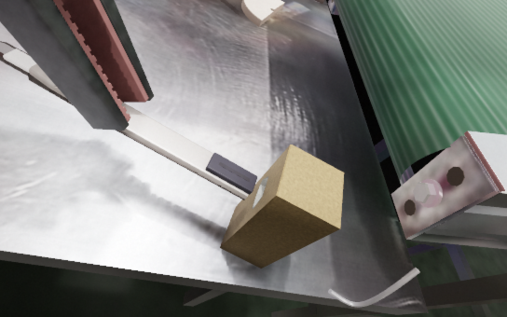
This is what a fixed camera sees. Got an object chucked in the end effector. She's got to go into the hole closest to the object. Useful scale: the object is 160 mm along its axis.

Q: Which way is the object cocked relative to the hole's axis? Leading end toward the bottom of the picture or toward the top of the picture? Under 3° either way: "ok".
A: ok

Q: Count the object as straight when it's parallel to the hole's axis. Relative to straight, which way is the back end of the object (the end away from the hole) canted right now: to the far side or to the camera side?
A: Camera side

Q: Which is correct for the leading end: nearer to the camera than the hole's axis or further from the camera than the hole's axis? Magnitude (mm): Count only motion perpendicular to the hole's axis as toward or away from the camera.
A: Unclear from this view: somewhere between 5.0 mm nearer and 7.0 mm further. I'd look again from closer, or from another side.

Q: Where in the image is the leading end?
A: [252, 187]

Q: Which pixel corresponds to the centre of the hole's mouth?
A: [260, 190]

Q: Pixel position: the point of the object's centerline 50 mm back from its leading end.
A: [172, 142]

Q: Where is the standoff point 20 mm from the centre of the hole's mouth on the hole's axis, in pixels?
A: [229, 174]

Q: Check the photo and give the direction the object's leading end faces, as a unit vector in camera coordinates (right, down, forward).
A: [0.86, 0.49, 0.12]

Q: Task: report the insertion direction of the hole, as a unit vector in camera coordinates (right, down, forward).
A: [0.88, 0.47, 0.07]

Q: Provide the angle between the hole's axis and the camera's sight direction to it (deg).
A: 78°

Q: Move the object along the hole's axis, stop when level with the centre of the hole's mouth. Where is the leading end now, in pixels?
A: [260, 191]

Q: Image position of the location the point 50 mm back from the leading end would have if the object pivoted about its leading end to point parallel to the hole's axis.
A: [171, 145]

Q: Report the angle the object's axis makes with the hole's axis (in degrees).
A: 4°
